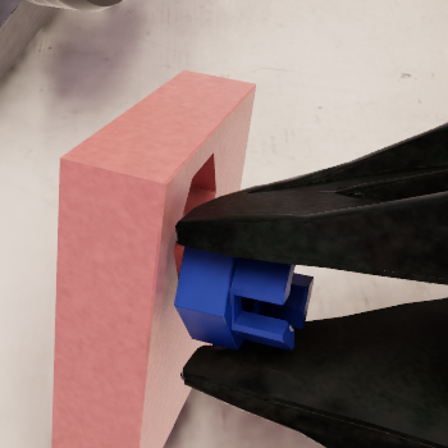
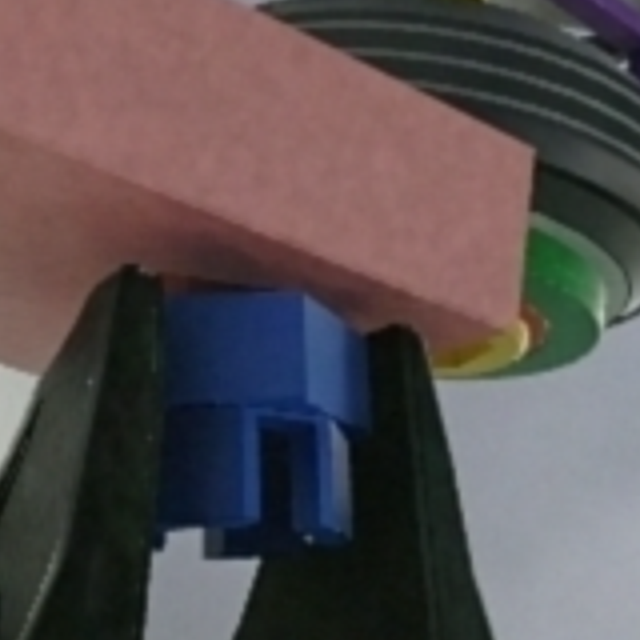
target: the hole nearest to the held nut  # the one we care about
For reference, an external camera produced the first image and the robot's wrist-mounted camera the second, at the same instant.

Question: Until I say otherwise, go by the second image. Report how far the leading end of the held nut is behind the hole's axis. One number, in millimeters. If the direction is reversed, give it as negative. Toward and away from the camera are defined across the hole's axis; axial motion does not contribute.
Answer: -13.6
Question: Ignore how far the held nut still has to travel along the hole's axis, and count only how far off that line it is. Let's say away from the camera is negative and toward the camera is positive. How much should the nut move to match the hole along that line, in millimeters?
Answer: -13.6 mm
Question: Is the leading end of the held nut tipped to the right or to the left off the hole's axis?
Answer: left
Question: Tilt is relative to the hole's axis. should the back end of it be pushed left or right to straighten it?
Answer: left
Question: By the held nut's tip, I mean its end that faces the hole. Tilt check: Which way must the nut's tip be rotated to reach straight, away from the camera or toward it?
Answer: The tip must be rotated 2° toward the camera.
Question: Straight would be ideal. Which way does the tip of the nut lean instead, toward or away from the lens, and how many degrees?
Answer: Away from the lens, 2°
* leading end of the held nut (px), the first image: (203, 269)
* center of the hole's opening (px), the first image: (196, 218)
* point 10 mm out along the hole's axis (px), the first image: (234, 228)
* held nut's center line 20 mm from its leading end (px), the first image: (282, 286)
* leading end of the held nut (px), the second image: (225, 338)
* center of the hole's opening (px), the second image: (234, 326)
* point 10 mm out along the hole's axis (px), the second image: (220, 399)
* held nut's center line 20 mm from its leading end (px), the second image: (227, 506)
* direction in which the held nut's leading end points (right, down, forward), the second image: [-0.01, -0.94, 0.33]
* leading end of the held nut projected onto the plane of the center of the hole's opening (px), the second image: (234, 288)
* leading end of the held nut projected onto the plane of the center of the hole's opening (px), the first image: (178, 263)
